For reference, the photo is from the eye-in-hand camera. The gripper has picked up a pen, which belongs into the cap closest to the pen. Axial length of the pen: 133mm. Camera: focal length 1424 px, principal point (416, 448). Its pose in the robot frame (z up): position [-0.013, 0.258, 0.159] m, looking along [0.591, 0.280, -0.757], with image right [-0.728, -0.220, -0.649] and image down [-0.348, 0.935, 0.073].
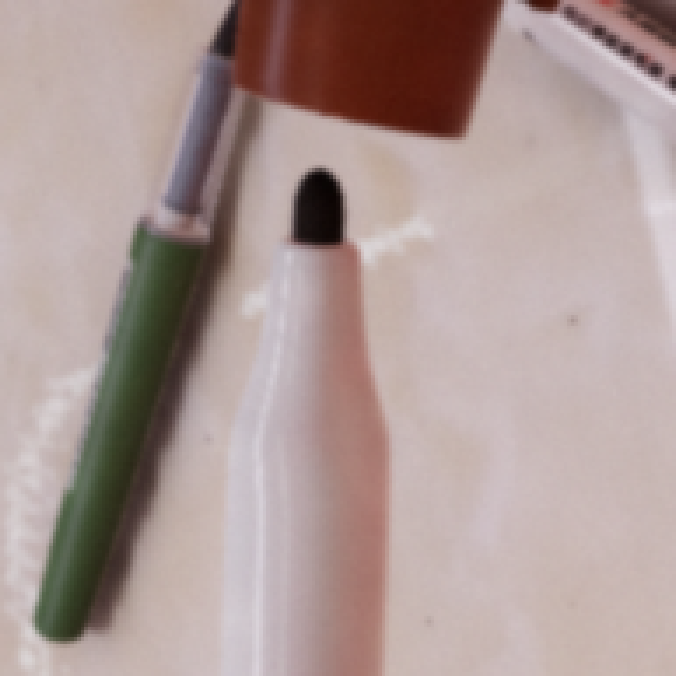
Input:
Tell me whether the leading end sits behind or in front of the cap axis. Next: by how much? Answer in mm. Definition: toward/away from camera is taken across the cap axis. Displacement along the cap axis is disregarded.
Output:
Hard to tell from this view: somewhere between 2.0 mm in front and 8.0 mm behind. A closer look or another angle would help.
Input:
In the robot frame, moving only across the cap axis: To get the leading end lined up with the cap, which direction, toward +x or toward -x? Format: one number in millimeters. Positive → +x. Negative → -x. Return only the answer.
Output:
-2.4
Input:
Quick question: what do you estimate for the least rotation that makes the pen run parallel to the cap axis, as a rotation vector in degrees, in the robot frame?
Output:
[7, 0, -7]
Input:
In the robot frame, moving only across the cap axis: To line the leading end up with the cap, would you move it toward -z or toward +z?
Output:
+z
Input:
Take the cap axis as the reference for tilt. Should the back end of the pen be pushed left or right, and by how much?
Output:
Left, 10°
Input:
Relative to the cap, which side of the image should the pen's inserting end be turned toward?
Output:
Right
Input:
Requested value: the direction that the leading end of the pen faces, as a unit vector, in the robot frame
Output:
[0.12, -0.99, 0.12]
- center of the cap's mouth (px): (348, 112)
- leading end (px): (320, 168)
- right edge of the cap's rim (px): (451, 136)
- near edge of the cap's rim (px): (347, 120)
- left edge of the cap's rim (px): (243, 88)
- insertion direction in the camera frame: [0.22, -0.93, -0.28]
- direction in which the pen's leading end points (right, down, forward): [0.05, -0.95, -0.30]
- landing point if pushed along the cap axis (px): (333, 104)
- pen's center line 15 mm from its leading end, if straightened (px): (258, 467)
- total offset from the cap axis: 2.8 mm
